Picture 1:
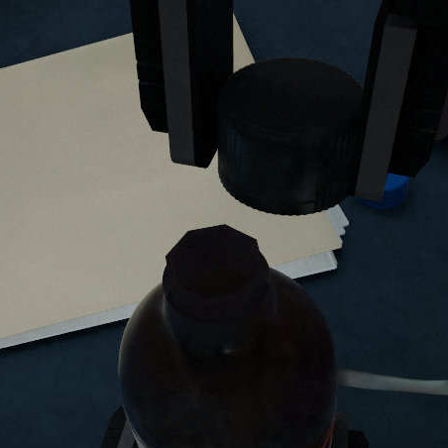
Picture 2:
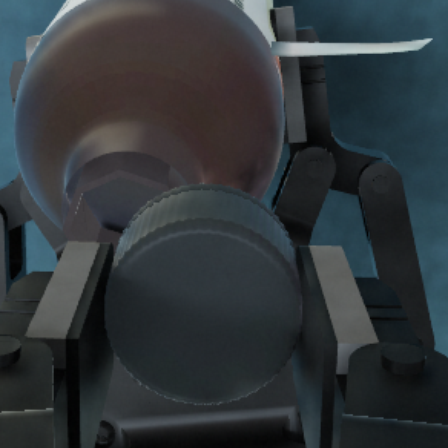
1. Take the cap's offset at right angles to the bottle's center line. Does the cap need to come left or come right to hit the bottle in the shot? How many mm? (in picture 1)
Left, 17.7 mm

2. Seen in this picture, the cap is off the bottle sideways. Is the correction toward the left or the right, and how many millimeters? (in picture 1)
Toward the left, 17.7 mm

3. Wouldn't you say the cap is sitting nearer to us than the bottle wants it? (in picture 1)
No

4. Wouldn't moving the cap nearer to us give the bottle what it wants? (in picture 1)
Yes

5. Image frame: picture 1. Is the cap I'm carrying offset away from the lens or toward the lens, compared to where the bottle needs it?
It's offset away from the lens.

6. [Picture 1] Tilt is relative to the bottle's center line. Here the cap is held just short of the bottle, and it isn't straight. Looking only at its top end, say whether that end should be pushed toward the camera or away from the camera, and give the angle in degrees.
Toward the camera, 9°

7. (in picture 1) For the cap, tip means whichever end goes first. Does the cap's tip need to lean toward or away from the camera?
It needs to lean away from the camera.

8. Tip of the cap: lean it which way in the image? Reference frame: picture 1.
Right
